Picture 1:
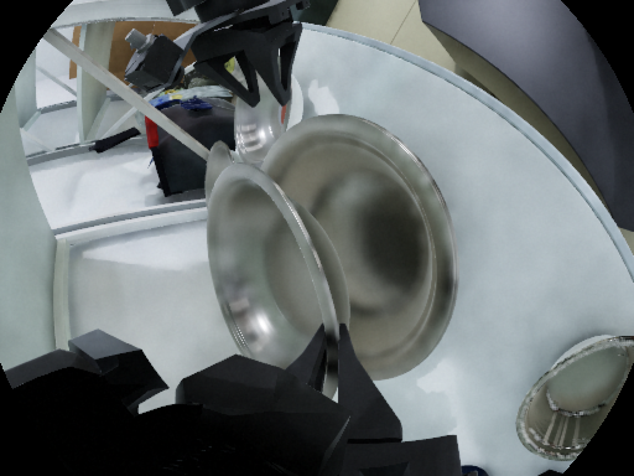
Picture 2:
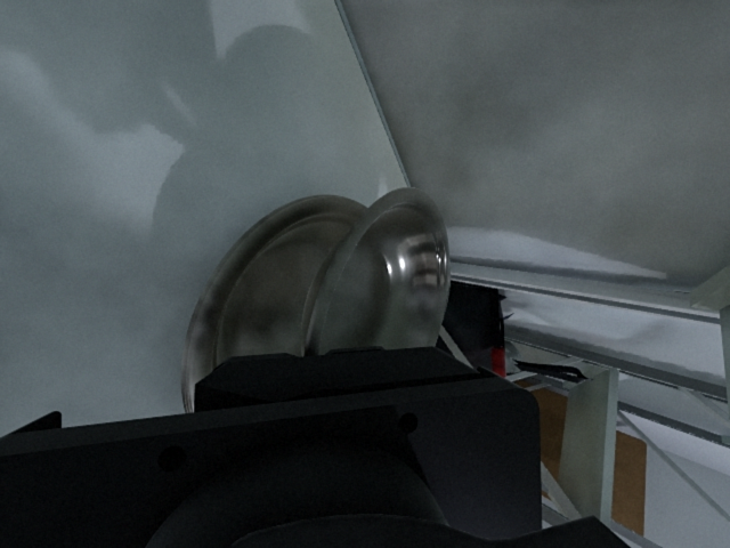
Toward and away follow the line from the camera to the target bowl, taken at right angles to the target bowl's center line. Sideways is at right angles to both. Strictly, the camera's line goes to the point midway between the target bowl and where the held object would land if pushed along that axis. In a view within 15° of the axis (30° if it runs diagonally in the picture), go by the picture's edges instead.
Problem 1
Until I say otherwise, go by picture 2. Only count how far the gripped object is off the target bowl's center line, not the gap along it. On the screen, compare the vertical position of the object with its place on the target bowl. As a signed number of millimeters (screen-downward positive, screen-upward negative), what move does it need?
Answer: +28.3 mm
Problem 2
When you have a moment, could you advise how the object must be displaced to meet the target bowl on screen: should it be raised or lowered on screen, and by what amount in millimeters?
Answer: Lowered, 28.3 mm
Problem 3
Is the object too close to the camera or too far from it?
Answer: Too far
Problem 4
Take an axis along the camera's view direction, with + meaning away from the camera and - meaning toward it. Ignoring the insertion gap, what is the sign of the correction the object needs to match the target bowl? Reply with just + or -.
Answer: -
